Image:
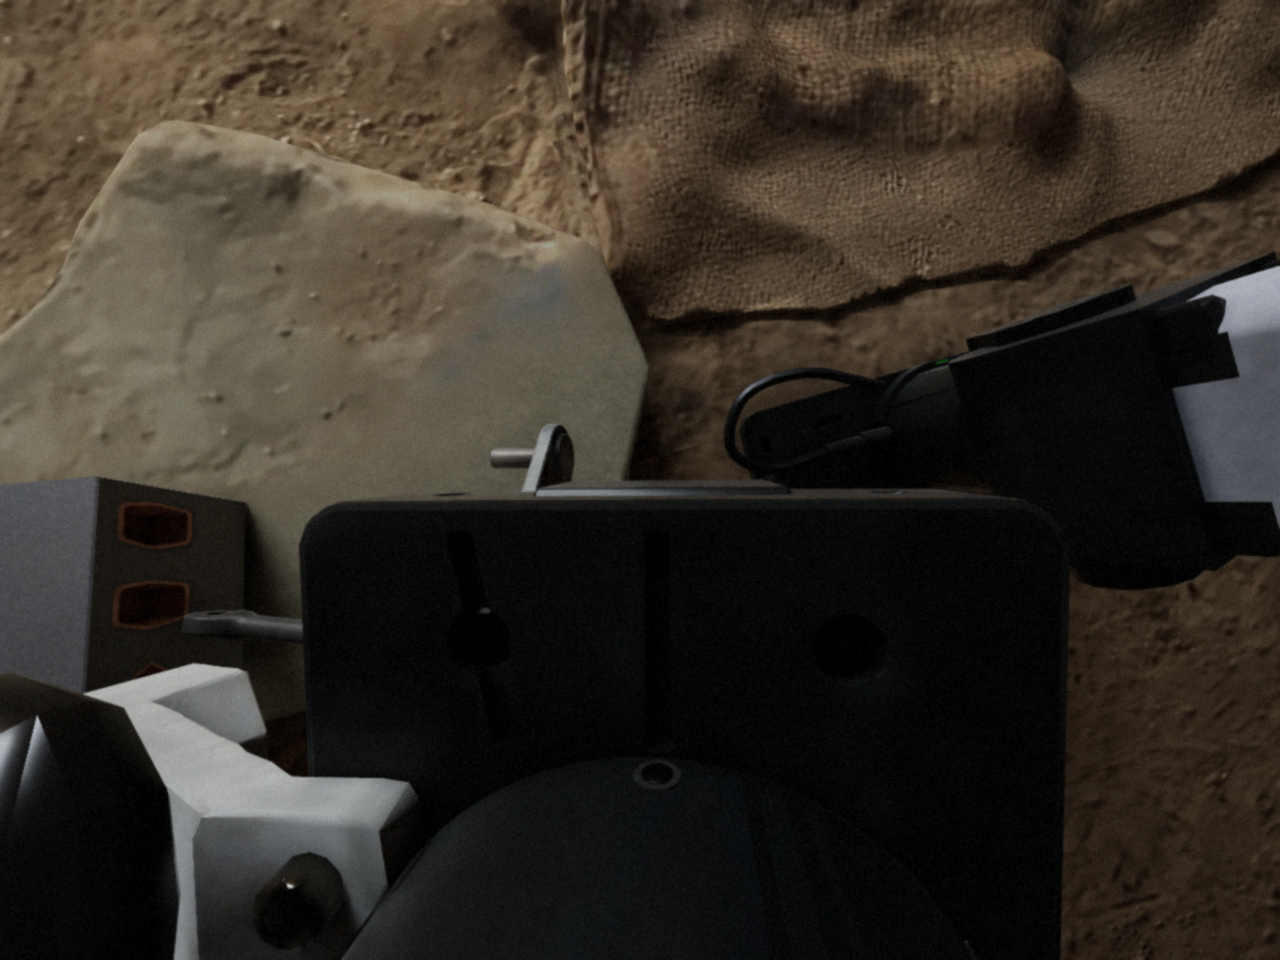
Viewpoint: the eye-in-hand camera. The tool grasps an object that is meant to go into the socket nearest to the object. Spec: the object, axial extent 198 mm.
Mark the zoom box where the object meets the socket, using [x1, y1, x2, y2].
[90, 460, 410, 780]
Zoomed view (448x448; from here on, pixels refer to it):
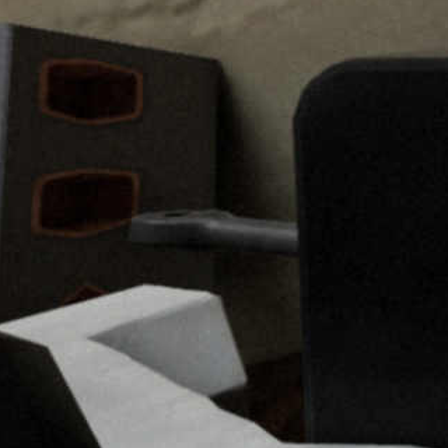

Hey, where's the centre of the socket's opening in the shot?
(89, 201)

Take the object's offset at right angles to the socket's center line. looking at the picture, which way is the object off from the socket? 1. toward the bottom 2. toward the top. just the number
1

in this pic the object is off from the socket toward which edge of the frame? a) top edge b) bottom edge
b

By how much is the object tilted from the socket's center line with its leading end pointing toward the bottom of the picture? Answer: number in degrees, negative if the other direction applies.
-8

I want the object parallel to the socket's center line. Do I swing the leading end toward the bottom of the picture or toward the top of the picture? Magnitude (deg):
8 deg down

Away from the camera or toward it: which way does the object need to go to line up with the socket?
toward

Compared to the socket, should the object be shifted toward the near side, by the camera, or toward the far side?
Toward the near side, 3.4 mm.

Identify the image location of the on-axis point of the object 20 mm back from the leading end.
(222, 229)

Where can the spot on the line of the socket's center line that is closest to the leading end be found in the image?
(139, 196)

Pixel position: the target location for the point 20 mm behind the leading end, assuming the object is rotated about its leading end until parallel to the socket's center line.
(239, 215)

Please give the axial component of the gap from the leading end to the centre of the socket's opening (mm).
10.6

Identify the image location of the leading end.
(149, 225)

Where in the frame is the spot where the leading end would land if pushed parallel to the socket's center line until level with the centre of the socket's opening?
(101, 230)

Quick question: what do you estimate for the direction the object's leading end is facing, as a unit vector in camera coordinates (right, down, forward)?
[-0.99, -0.01, 0.17]

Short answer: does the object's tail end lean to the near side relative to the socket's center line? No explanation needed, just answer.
yes

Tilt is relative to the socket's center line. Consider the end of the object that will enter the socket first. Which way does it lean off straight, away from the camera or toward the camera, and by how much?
Away from the camera, 13°
